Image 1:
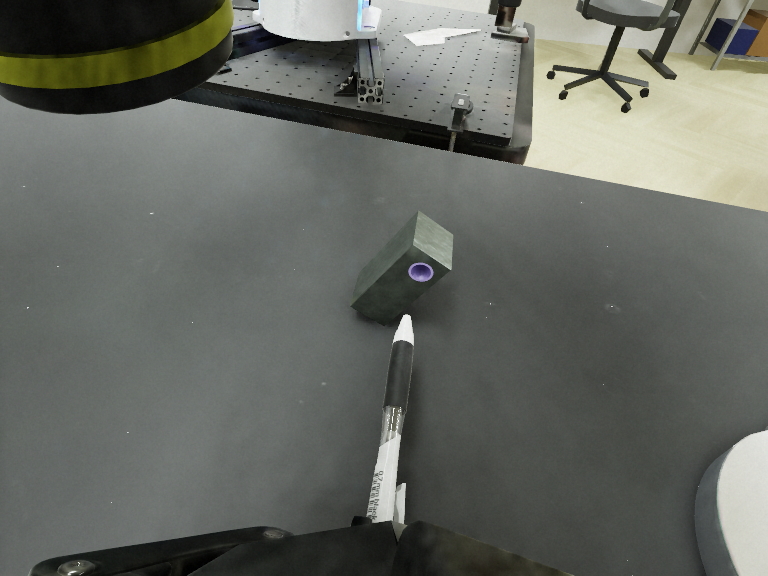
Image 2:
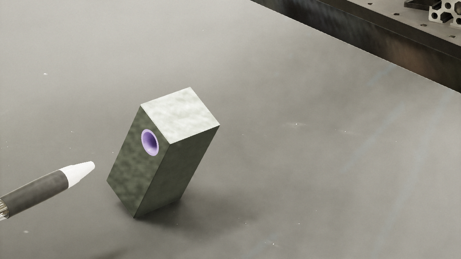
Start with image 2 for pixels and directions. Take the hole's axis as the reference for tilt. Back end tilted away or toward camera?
away
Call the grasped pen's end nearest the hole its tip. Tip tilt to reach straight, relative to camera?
2° away from the camera.
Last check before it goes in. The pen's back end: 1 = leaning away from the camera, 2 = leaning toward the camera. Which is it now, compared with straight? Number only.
1
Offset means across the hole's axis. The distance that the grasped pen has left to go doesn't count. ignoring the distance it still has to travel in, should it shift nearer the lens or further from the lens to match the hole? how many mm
nearer the lens, 5.0 mm
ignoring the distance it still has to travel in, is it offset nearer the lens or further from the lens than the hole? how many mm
further from the lens, 5.0 mm
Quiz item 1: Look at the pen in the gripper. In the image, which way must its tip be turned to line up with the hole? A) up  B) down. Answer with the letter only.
B
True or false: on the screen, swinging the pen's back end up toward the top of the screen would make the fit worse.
False
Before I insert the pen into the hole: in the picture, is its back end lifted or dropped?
Dropped
